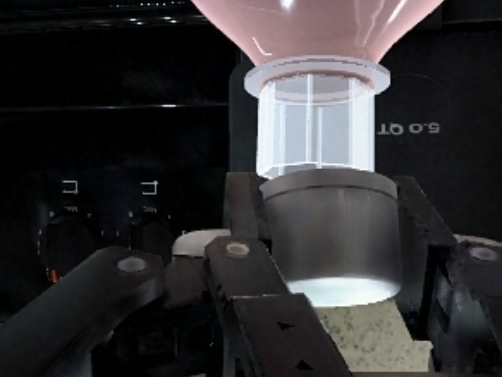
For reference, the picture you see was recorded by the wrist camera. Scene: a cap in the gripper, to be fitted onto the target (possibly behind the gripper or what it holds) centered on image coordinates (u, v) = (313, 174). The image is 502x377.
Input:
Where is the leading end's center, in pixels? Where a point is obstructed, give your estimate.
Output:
[324, 192]

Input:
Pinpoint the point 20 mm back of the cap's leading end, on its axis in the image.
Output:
[329, 278]

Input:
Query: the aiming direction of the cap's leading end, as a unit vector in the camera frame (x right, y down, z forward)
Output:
[0.00, -0.92, 0.39]

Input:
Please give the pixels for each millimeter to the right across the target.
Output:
4.4

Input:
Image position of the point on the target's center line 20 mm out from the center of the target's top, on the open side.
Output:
[312, 262]

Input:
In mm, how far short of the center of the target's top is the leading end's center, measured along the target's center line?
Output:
3.9 mm

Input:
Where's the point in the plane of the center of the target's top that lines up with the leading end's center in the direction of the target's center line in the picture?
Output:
[324, 175]

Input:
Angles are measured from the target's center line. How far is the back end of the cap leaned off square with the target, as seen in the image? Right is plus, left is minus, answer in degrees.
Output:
4°

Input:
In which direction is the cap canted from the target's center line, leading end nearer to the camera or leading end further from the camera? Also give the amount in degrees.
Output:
further, 11 deg

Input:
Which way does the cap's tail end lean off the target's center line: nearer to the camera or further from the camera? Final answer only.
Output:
nearer

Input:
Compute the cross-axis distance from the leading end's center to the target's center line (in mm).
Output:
2.5 mm
